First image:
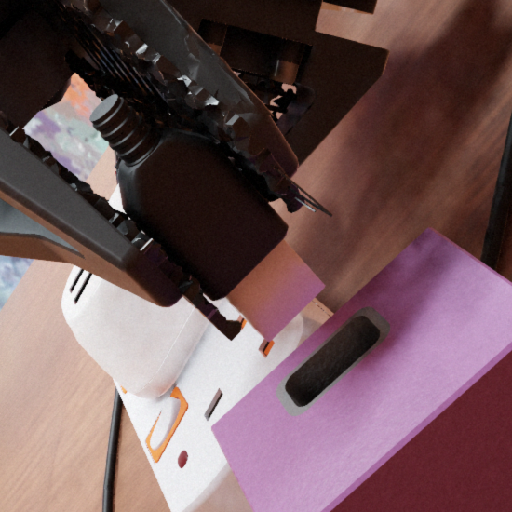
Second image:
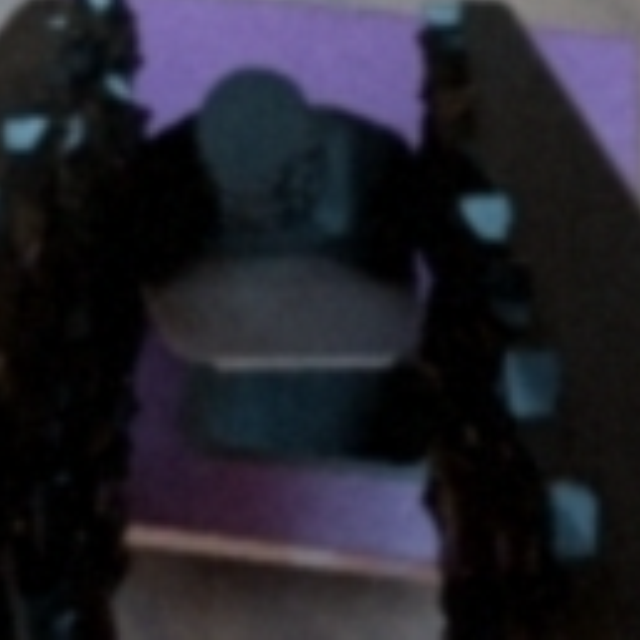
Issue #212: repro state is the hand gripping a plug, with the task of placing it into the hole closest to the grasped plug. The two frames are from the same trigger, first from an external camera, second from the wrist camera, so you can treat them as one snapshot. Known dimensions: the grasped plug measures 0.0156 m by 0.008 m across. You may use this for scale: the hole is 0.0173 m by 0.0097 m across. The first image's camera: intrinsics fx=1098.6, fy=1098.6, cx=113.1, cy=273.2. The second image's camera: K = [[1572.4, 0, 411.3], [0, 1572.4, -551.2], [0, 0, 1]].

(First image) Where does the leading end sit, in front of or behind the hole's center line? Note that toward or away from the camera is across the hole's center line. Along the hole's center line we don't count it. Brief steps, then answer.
Leading end at (291, 309), hole at (331, 360)
Gap along the axis ≈ 12.0 mm
Pushed straight in, it lands at (339, 358)
Its miss has a component of 4.6 px toward the viewer
Scale that way ≈ 3.42 px/mm
Offset = 4.6 / 3.42 = 1.3 mm
=> In front
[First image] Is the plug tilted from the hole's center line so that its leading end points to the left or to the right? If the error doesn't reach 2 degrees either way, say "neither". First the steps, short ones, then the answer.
Leading end at (291, 309)
30 mm back along its center line: (165, 174)
If it were straight, that would be at (159, 175)
The difference has a component of 5.0 px to the right
At about 7.13 px/mm, that's 5.0 / 7.13 = 0.7 mm
Its rear end leans asin(0.7 / 30) = 1° that way, so its leading end points to the left
=> neither
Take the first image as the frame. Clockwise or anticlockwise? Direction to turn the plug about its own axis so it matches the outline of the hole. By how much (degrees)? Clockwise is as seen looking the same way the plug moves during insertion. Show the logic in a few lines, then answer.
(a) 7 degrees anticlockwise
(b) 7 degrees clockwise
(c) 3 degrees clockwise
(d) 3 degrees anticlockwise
Across its leading end, its midline runs from (263, 337) to (319, 281)
Matched to the hole, that would run from (261, 335) to (321, 282)
So it's rolled about 7° anticlockwise
=> b
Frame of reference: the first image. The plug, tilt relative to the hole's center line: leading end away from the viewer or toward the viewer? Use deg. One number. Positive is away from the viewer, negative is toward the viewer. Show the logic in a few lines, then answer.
If it were straight, the plug would be seen about 62° from end-on
It's seen about 59° from end-on
Its rear end leans 62 - 59 = 3° toward the viewer, so its leading end points away from the viewer
=> 3
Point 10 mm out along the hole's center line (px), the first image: (291, 320)
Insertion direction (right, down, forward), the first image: [0.68, 0.65, 0.35]
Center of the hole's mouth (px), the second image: (325, 378)
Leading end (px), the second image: (305, 330)
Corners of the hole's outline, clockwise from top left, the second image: (220, 291), (448, 318), (436, 470), (197, 441)
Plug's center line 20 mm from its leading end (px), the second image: (285, 252)
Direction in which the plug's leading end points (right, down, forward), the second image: [0.01, 0.65, 0.76]
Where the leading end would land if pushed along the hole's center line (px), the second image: (312, 356)
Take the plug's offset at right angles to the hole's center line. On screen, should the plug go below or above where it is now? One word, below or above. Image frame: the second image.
below
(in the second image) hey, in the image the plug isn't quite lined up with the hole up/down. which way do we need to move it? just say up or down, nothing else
down
